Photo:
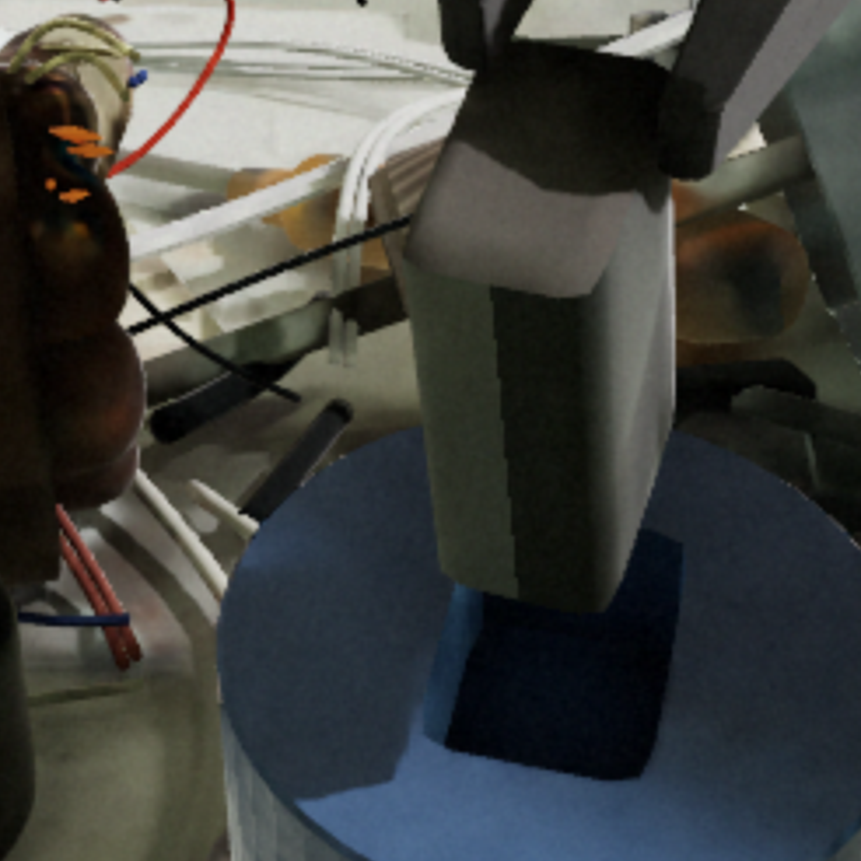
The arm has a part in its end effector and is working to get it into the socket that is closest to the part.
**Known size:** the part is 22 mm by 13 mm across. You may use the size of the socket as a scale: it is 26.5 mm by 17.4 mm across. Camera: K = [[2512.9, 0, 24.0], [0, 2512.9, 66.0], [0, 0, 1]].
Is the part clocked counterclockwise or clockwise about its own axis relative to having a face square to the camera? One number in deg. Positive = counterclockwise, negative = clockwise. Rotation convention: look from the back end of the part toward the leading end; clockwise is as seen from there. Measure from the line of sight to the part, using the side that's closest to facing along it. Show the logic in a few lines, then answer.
Across its leading end, its midline runs from (476, 471) to (648, 511)
Square to the camera, that would run from (472, 493) to (650, 488)
So it's rolled about 18° clockwise
Final answer: -18
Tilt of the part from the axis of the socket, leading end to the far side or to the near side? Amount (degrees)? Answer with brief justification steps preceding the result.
If it were straight, the part would be seen about 46° from end-on
It's seen about 37° from end-on
Its back end leans 46 - 37 = 9° to the near side, so its leading end points to the far side
Final answer: 9° to the far side
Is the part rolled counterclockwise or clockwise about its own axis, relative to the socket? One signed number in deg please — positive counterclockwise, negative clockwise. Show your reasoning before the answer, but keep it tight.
Across its leading end, its midline runs from (476, 471) to (648, 511)
Matched to the socket, that would run from (474, 478) to (650, 503)
So it's rolled about 6° clockwise
Final answer: -6
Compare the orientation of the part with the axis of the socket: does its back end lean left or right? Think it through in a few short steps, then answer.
Leading end at (561, 491)
30 mm back along its center line: (542, 217)
If it were straight, that would be at (571, 168)
The difference has a component of 26.6 px left
At about 15.23 px/mm, that's 26.6 / 15.23 = 1.7 mm
Its back end leans asin(1.7 / 30) = 3° that way, so its leading end points right
Final answer: left
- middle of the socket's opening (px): (557, 636)
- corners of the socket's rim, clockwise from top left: (478, 500), (692, 536), (647, 790), (411, 742)
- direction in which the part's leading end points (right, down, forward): [0.18, 0.72, 0.67]
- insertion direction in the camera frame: [0.10, 0.82, 0.56]
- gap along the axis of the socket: 15.9 mm
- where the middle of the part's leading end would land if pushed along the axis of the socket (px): (556, 639)
